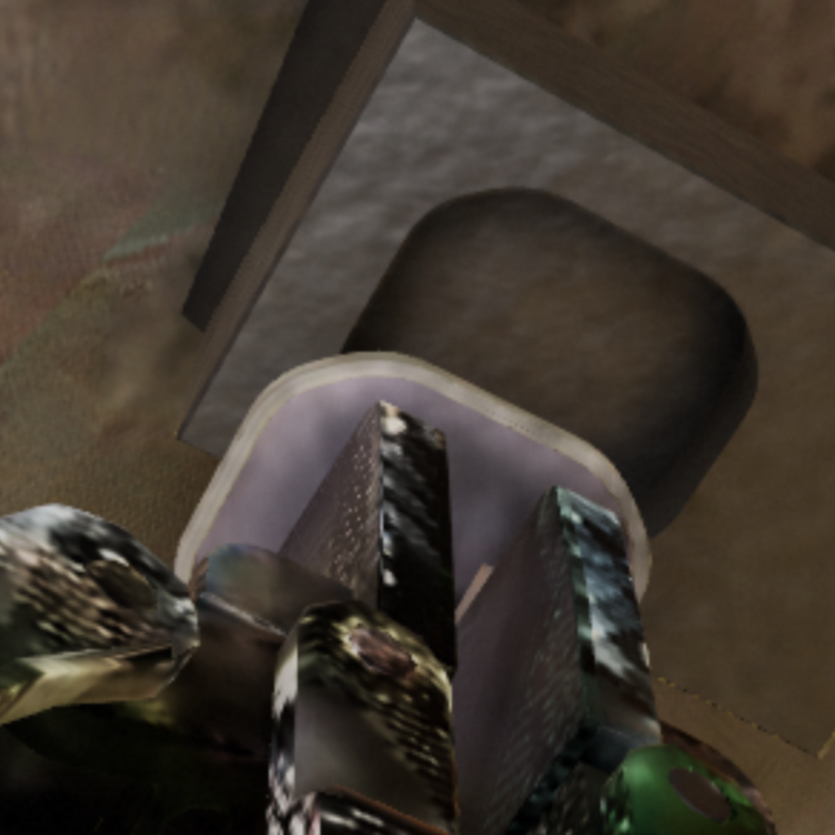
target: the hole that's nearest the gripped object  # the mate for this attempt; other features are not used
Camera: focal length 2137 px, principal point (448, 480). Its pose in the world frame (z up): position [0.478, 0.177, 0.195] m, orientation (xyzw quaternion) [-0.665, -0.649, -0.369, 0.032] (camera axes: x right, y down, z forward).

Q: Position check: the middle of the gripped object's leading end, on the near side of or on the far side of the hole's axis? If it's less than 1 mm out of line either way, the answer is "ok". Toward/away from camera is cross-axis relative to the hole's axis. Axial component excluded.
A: Far side
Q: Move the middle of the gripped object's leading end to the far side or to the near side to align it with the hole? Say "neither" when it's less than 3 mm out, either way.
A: neither
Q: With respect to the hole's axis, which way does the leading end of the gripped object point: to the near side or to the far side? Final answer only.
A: Far side
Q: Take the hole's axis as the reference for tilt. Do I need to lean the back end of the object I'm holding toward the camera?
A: No.
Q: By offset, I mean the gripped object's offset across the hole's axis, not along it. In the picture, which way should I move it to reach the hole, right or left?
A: right
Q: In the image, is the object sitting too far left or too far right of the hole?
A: Left
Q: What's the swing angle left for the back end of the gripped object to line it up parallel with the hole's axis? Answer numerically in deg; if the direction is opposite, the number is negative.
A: 6.4
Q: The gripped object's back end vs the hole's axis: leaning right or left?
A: Right
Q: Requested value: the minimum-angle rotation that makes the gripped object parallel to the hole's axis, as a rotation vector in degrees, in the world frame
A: [5, 5, 4]
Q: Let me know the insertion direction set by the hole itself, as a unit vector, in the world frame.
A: [0.03, 0.54, -0.84]
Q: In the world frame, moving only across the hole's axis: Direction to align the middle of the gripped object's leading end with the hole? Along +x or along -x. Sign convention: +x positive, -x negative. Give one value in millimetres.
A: -3.7
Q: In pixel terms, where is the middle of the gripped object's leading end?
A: (412, 561)
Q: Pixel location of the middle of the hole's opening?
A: (547, 378)
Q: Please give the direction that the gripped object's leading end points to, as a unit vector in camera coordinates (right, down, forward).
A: [-0.11, -0.33, 0.94]
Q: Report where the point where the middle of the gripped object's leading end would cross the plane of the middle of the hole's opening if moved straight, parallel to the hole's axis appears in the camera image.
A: (417, 397)
